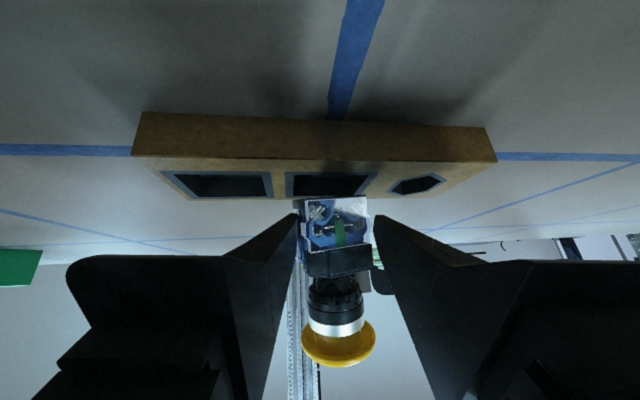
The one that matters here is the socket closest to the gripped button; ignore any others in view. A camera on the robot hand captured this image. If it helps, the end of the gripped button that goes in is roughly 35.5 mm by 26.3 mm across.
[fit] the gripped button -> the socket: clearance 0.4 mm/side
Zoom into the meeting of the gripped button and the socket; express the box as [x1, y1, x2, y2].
[190, 20, 570, 400]
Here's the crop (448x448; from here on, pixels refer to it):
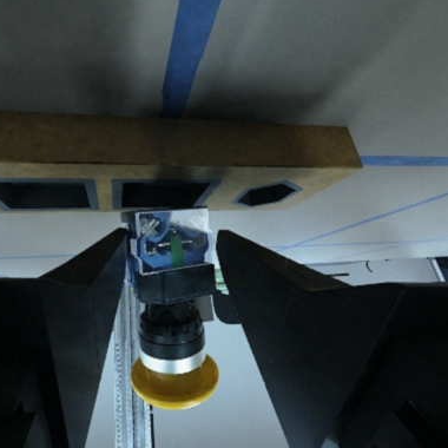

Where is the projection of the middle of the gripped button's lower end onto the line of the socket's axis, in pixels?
[163, 208]

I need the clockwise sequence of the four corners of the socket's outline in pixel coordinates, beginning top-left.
[122, 182], [210, 183], [192, 207], [121, 207]

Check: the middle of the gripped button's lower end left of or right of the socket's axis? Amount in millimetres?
0.6 mm left

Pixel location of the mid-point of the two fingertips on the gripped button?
[168, 239]

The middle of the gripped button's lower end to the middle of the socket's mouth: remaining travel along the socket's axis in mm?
6.1 mm

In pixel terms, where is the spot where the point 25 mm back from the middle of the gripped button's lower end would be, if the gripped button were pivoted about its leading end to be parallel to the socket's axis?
[166, 265]

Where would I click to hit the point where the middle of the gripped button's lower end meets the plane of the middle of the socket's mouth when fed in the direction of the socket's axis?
[160, 196]

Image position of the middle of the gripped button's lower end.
[161, 209]

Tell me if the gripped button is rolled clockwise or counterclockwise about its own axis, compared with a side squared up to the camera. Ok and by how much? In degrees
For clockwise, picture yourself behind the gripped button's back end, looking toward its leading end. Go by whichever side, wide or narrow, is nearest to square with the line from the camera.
23 degrees clockwise

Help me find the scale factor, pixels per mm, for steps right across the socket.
2.2

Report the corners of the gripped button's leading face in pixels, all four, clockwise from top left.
[118, 212], [134, 210], [210, 205], [181, 208]

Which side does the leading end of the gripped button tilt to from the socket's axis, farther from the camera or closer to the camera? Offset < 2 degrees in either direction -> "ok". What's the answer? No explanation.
Closer

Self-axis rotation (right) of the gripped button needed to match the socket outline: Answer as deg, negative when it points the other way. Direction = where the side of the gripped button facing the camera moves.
-11

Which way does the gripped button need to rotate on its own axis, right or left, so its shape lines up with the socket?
Left

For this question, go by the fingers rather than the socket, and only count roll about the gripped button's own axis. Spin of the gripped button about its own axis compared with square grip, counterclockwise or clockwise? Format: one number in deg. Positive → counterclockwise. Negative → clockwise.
-19

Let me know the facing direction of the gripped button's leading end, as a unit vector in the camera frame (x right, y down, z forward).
[-0.07, -1.00, 0.01]

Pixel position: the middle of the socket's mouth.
[162, 196]
